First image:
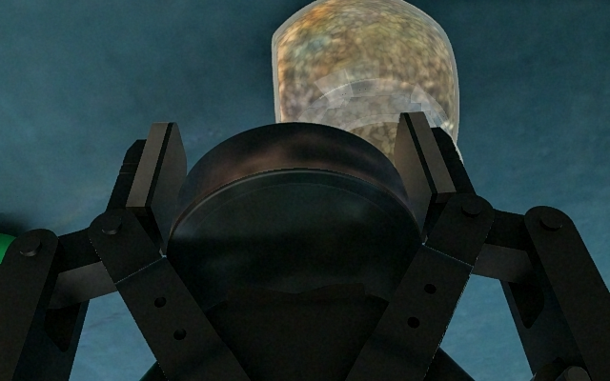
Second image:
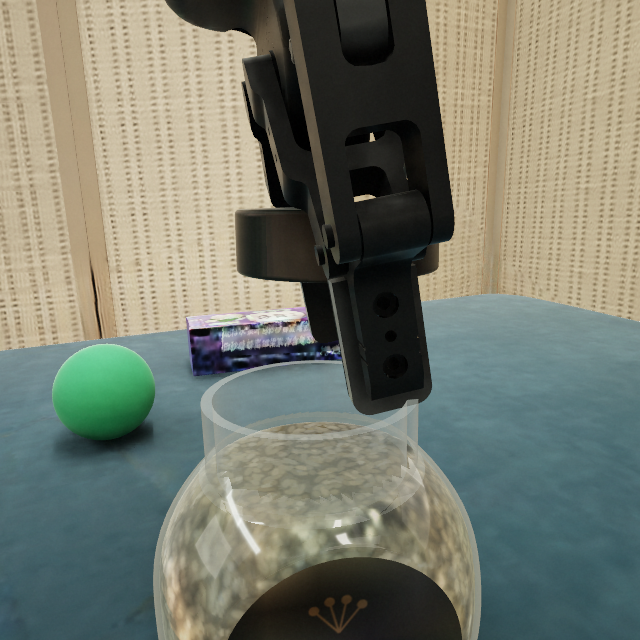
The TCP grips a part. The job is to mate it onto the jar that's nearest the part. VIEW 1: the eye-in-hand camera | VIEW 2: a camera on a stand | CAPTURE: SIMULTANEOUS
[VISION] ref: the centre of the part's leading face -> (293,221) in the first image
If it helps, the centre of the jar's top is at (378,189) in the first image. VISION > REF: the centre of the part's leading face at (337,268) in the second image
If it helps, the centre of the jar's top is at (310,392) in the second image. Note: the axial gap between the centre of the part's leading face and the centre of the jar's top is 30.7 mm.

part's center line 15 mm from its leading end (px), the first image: (295,259)
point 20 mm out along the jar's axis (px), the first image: (389,226)
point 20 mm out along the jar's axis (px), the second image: (307,323)
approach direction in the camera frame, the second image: [0.03, 0.97, 0.22]
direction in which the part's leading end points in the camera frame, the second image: [0.02, 0.98, 0.22]
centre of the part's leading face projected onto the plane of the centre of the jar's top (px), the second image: (338,357)
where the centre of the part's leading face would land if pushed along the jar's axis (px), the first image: (289,160)
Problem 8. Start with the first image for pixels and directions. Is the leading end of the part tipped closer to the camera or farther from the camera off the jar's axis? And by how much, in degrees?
0 deg
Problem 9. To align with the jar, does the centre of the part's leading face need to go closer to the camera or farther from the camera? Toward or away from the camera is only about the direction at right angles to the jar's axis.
farther
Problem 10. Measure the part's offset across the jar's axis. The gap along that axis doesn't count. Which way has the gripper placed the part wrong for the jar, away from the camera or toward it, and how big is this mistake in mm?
Toward the camera, 19.1 mm.
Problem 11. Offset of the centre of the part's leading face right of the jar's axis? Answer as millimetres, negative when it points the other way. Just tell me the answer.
-28.4
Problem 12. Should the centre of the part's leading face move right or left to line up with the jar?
right
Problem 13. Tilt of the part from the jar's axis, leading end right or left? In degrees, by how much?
0 deg
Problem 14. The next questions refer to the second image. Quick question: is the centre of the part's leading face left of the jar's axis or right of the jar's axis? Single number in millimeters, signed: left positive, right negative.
-9.2
